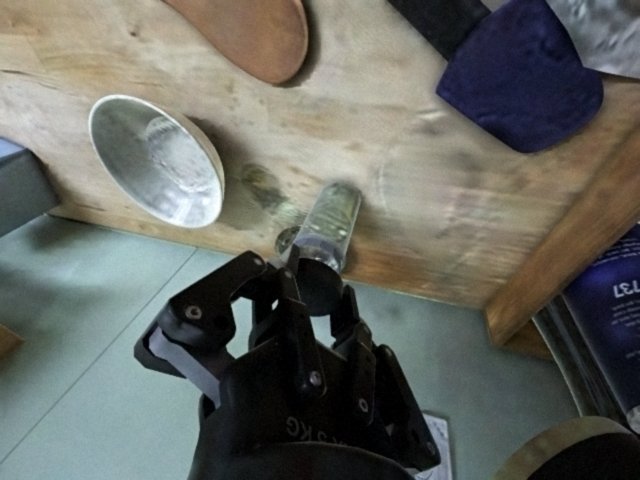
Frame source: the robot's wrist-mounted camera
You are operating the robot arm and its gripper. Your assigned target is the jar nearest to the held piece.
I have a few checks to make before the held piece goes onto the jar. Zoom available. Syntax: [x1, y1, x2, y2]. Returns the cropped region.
[240, 210, 360, 330]
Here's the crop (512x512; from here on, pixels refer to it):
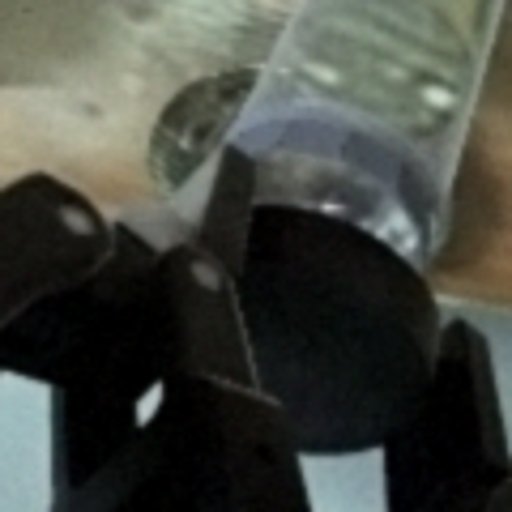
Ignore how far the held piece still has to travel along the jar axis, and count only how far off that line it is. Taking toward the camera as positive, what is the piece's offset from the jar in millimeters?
3.7 mm
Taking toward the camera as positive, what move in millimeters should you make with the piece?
-3.7 mm
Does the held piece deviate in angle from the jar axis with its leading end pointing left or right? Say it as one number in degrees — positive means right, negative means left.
-2
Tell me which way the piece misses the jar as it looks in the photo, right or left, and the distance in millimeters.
Right, 2.6 millimeters
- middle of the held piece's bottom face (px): (298, 310)
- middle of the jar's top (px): (312, 232)
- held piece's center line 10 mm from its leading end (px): (284, 354)
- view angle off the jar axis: 50°
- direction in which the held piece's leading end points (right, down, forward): [0.21, -0.62, 0.75]
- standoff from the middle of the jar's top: 20.6 mm
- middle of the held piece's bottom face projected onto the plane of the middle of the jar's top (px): (330, 225)
